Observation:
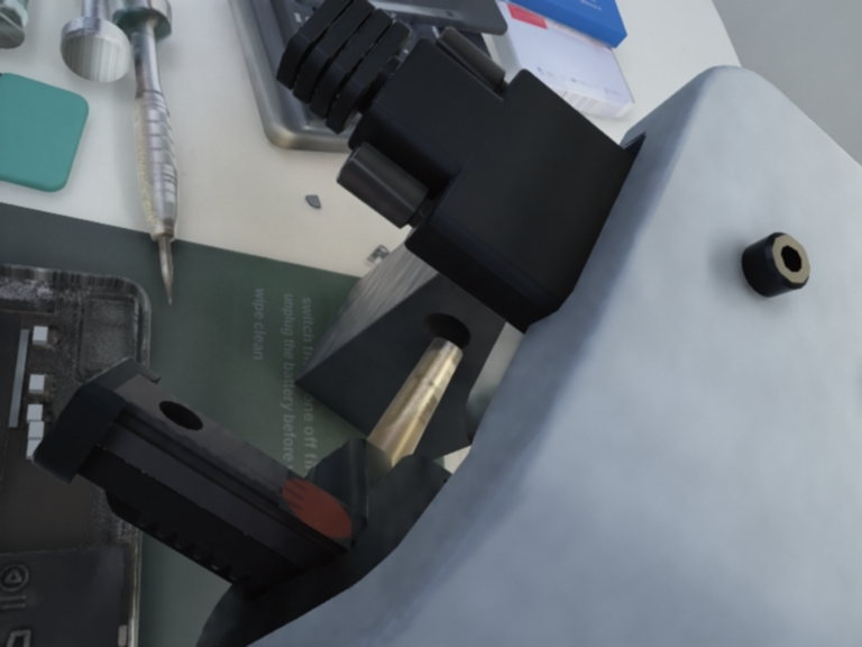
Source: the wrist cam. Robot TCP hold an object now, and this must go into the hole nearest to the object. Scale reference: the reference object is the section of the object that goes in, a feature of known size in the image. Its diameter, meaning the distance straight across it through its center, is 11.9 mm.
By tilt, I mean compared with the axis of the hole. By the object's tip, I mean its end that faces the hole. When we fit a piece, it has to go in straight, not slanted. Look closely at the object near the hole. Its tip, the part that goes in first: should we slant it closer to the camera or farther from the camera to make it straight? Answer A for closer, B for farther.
B
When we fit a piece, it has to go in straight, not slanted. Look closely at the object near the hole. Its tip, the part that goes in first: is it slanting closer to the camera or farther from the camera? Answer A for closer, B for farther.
A
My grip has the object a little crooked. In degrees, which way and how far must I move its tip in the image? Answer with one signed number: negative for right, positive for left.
5.3°
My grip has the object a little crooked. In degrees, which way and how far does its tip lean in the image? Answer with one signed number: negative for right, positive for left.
-5.3°
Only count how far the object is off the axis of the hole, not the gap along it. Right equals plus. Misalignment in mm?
2.3 mm
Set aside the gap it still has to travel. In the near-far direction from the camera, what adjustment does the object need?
Move it nearer the camera.
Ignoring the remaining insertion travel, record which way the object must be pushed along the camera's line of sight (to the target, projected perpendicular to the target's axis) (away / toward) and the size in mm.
Toward, 2.1 mm
